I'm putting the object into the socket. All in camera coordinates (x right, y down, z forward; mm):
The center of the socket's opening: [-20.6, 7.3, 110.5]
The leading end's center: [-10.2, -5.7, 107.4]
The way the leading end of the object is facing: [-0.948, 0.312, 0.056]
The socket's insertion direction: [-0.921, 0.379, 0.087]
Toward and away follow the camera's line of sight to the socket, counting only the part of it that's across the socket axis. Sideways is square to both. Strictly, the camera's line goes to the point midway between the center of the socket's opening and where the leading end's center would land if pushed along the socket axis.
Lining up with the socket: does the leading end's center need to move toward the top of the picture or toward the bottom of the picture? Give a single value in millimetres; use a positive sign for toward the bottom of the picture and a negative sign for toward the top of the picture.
8
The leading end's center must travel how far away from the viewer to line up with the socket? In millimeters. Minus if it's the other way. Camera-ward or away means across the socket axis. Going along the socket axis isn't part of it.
1
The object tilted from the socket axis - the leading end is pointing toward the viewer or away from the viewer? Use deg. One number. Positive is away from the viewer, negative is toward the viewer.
-1.5
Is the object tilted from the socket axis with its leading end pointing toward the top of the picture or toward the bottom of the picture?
up
